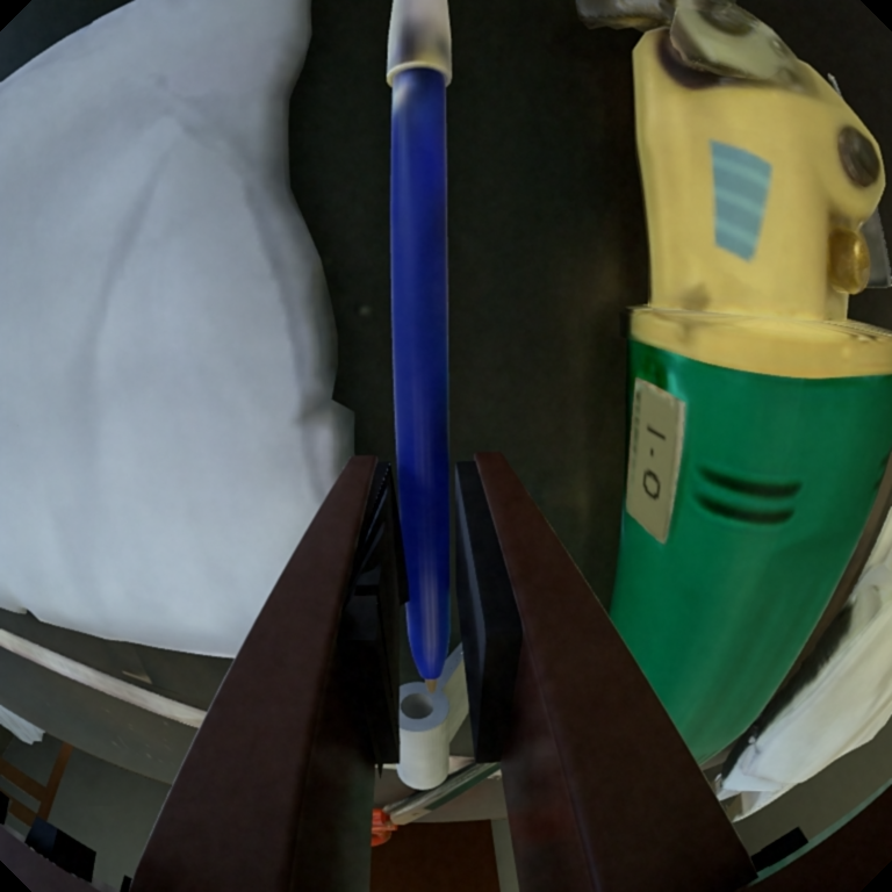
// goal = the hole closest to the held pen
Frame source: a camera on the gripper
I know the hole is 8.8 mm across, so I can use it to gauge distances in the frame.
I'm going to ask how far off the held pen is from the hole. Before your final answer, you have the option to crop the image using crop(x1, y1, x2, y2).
crop(320, 600, 540, 820)
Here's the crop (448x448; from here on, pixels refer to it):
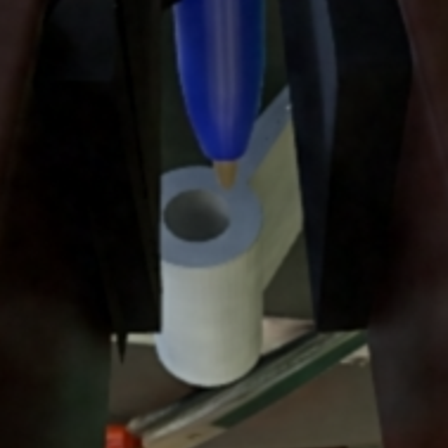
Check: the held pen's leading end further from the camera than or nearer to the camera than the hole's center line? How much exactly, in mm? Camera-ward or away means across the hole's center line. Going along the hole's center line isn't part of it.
nearer, 9 mm
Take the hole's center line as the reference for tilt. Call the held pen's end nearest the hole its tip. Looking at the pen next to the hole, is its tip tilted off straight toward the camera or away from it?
Its tip is tilted off toward the camera.
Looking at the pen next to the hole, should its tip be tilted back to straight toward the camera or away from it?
Its tip should be tilted back away from the camera.
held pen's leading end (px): (227, 192)
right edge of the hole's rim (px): (231, 213)
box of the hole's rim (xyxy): [163, 189, 231, 242]
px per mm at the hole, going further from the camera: 6.0
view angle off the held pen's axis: 38.9°
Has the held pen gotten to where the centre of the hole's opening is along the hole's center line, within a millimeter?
no
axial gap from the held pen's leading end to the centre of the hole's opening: 17 mm
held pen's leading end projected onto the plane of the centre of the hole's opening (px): (230, 268)
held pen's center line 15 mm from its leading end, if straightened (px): (223, 106)
